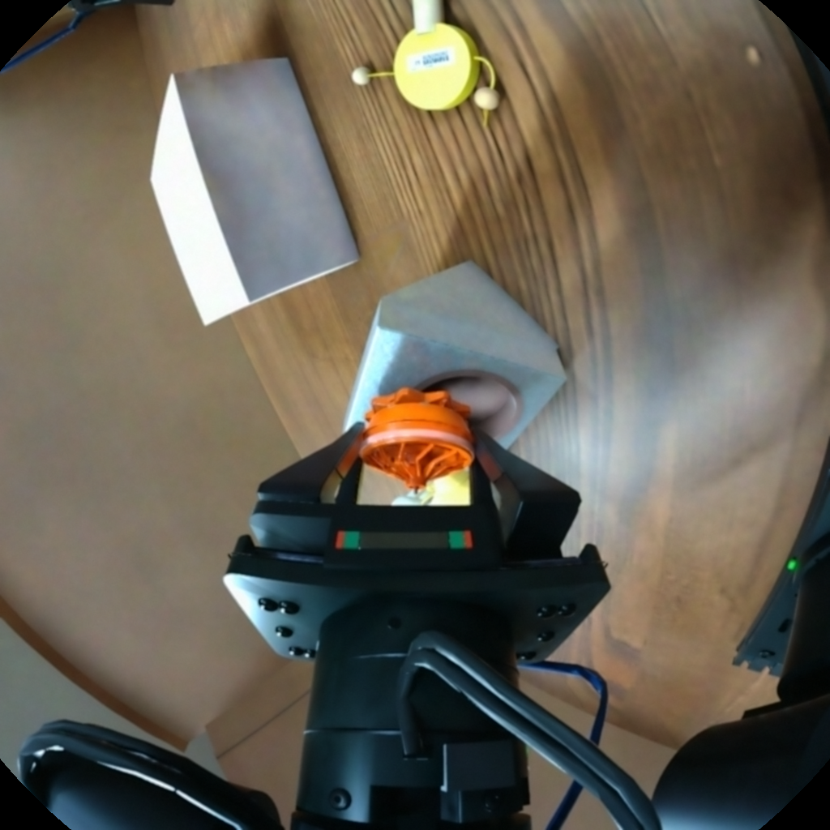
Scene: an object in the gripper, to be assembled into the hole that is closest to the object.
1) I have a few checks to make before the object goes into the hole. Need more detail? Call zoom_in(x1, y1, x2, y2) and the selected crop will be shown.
zoom_in(250, 220, 640, 610)
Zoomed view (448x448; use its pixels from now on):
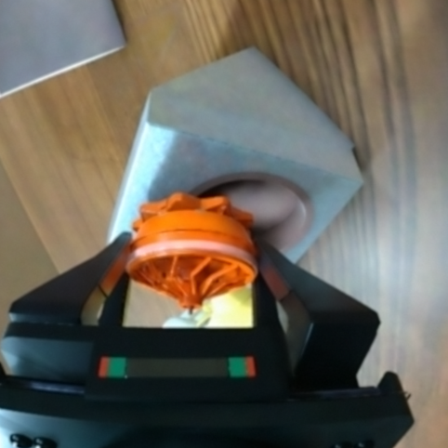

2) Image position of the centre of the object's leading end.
[193, 223]

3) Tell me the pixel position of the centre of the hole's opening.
[244, 223]

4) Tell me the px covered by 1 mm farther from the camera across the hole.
1.4

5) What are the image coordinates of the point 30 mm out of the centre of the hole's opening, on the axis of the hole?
[249, 280]

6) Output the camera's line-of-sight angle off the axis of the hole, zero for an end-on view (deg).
51

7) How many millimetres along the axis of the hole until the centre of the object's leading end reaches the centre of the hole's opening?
8.2 mm

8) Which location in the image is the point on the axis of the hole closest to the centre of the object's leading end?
[245, 238]

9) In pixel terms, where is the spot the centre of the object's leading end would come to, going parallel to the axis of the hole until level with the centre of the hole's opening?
[193, 208]

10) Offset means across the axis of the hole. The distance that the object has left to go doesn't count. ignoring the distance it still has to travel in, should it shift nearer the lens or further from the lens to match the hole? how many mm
further from the lens, 12.4 mm

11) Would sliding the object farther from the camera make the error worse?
No

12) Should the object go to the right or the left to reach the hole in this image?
The right

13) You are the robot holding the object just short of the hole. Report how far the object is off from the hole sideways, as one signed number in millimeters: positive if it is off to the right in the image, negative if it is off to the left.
-22.0 mm

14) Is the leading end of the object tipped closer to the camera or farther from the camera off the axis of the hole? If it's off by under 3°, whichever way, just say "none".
Closer
